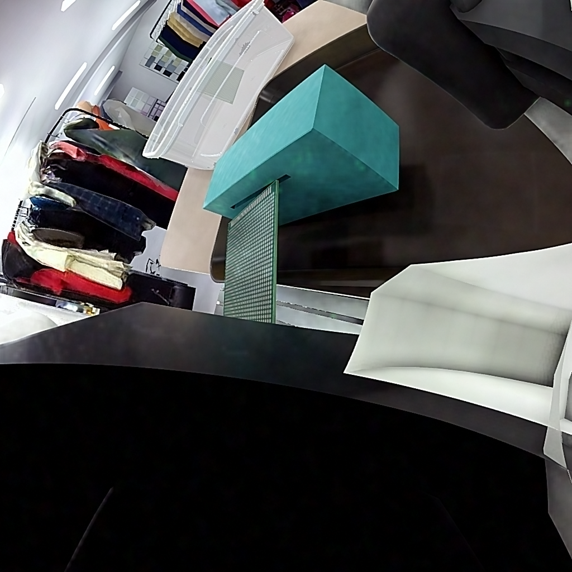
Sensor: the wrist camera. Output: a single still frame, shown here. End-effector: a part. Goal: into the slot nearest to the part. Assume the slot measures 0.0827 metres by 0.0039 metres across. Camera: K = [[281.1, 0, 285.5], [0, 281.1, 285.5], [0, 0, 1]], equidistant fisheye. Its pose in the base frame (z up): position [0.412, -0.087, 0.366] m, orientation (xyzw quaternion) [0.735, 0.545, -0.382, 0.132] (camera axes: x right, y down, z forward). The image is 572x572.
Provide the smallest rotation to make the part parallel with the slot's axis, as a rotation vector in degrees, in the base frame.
[-2, -5, -8]
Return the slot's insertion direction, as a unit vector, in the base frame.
[-0.91, 0.41, 0.00]
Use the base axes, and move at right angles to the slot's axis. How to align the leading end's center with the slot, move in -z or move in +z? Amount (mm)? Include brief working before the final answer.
Move right ≈ 2.4 mm, along [0.22, 0.48, -0.85]
Move away from the camera ≈ -0.9 mm, along [-0.35, -0.77, -0.53]
z: 2.4 × -0.85 + -0.9 × -0.53 = -1.6 mm
Final answer: 1.6 mm -z
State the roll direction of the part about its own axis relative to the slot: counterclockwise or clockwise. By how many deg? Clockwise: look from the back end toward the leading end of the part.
4° counterclockwise
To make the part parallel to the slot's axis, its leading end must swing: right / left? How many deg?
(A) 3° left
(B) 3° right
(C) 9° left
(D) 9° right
D
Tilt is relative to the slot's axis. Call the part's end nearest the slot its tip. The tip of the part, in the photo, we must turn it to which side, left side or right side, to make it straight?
right
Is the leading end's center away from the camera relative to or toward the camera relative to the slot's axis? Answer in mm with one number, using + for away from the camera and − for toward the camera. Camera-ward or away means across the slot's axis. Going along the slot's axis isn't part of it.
0.9
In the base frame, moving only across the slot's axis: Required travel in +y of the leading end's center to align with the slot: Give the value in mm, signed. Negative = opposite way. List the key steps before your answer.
Move right ≈ 2.4 mm, along [0.22, 0.48, -0.85]
Move away from the camera ≈ -0.9 mm, along [-0.35, -0.77, -0.53]
y: 2.4 × 0.48 + -0.9 × -0.77 = 1.8 mm
Final answer: 1.8
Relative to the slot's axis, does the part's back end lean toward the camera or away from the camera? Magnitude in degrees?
4° toward
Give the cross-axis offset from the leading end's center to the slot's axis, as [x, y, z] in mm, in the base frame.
[0.8, 1.8, -1.6]
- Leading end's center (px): [249, 205]
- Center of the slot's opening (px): [255, 194]
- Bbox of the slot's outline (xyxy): [230, 174, 291, 209]
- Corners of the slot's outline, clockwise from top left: [230, 207], [286, 174], [291, 176], [234, 209]
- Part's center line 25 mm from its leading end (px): [247, 238]
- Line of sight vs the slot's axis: 65°
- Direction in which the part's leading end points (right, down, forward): [0.01, -0.99, 0.17]
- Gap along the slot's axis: 9.0 mm
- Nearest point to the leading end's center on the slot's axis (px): [252, 205]
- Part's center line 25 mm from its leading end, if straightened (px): [241, 238]
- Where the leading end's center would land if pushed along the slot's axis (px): [252, 194]
